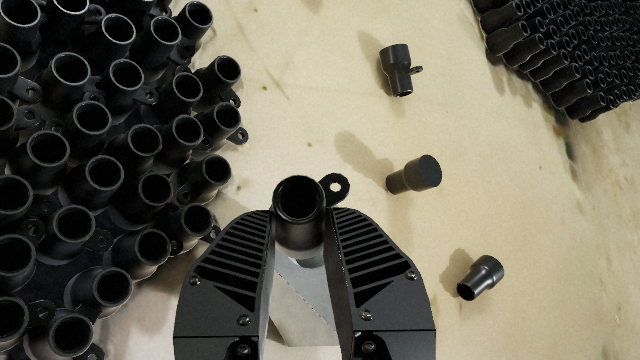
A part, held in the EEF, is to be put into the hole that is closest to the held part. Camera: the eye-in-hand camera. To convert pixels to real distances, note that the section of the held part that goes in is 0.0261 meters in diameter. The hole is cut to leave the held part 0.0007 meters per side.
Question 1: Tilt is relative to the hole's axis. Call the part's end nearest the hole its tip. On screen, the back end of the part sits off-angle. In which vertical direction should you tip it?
Down
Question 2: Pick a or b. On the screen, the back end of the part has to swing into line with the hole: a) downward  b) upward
a
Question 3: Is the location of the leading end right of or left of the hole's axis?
Right
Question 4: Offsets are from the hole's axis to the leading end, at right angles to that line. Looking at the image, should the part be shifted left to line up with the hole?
Yes
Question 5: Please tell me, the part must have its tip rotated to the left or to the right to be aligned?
To the right.
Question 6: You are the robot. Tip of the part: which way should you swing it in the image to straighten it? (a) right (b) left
a
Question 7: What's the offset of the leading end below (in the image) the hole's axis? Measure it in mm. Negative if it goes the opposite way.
0.1
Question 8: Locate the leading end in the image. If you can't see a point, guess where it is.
[301, 228]
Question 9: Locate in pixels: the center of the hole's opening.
[311, 239]
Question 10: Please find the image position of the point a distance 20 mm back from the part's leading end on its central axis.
[299, 215]
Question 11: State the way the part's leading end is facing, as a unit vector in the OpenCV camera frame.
[-0.01, 0.34, 0.94]
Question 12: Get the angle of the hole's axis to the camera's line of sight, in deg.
12
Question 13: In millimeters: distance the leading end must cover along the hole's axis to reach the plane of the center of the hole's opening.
Hard to tell when looking along the axis: about 20 to 46 mm. A side view would help.
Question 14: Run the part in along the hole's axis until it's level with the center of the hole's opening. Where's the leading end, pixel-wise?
[312, 240]
